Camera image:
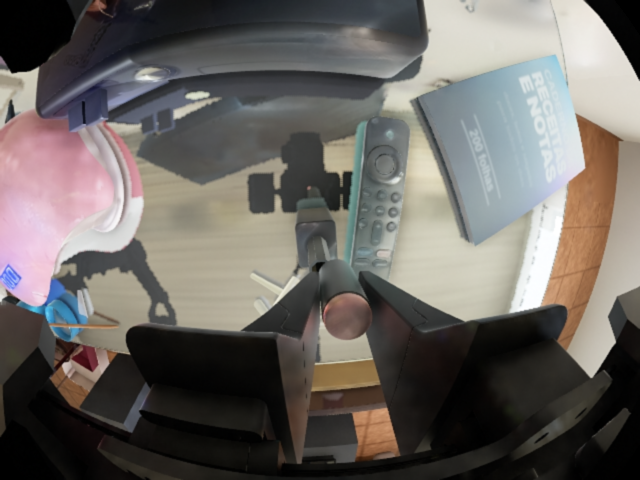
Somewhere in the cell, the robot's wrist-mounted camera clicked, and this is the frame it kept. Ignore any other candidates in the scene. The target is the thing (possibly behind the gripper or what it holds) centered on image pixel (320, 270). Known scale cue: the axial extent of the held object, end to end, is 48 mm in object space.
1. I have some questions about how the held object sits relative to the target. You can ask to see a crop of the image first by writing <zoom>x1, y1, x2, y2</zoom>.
<zoom>260, 200, 400, 340</zoom>
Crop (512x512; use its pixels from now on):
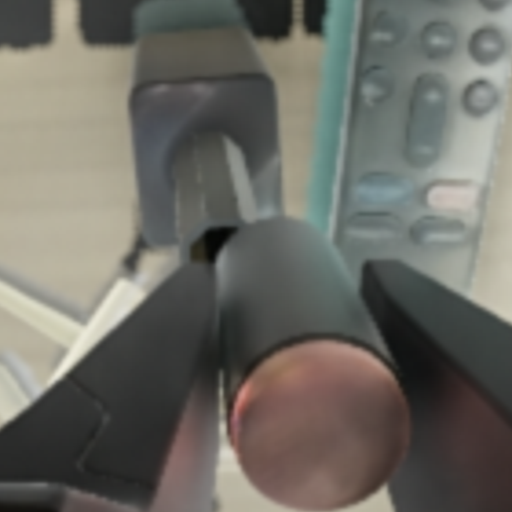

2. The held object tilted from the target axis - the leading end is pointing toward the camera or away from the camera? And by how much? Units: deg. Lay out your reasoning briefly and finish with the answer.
Leading end at (278, 279)
30 mm back along its center line: (303, 366)
If it were straight, that would be at (313, 407)
The difference has a component of 40.5 px toward the camera
At about 8.08 px/mm, that's 40.5 / 8.08 = 5.0 mm
Its back end leans asin(5.0 / 30) = 10° that way, so its leading end points away from the camera
Answer: away, 10°

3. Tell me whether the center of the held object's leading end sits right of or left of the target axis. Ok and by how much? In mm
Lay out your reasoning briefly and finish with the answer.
Leading end at (278, 279), target at (222, 257)
Gap along the axis ≈ 11.7 mm
Pushed straight on, it lands at (268, 243)
Its miss has a component of 47.7 px right
Scale that way ≈ 7.06 px/mm
Offset = 47.7 / 7.06 = 6.8 mm
Answer: right, 6.8 mm
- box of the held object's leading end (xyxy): [213, 216, 343, 340]
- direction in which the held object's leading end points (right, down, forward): [-0.02, -0.16, 0.99]
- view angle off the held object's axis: 18°
